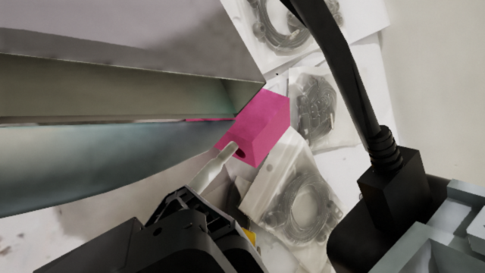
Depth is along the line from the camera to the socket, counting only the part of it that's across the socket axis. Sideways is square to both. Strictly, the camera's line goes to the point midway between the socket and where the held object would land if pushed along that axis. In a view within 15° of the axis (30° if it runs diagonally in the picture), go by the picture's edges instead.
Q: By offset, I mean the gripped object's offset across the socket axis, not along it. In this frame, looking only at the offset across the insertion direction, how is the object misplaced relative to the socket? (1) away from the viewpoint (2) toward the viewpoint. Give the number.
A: 2

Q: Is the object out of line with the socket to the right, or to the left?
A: left

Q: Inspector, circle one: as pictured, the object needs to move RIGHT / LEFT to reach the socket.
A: Right
